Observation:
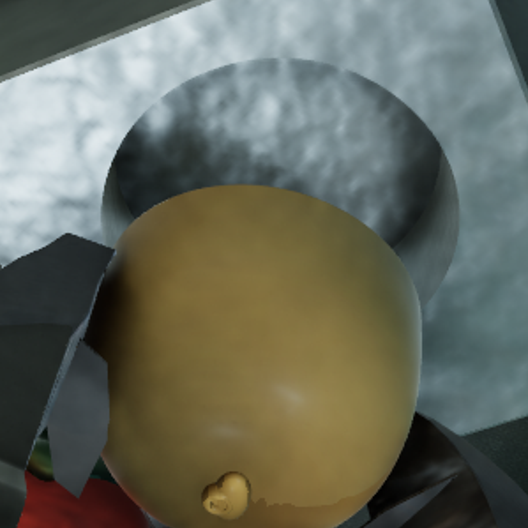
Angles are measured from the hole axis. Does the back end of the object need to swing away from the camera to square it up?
No
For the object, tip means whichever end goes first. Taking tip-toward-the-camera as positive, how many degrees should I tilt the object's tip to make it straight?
-10 degrees
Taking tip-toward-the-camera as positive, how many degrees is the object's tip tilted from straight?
10 degrees
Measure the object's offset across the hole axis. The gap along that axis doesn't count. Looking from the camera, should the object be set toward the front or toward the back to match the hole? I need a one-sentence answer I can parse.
It should be set toward the front.
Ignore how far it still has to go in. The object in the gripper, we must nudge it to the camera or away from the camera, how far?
To the camera, 9.7 mm.
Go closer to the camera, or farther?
Closer.
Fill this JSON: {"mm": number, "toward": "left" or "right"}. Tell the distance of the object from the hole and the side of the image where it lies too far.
{"mm": 3.2, "toward": "left"}
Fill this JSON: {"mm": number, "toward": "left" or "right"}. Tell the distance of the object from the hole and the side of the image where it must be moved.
{"mm": 3.2, "toward": "right"}
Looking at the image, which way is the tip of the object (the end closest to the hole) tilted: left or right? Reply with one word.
right
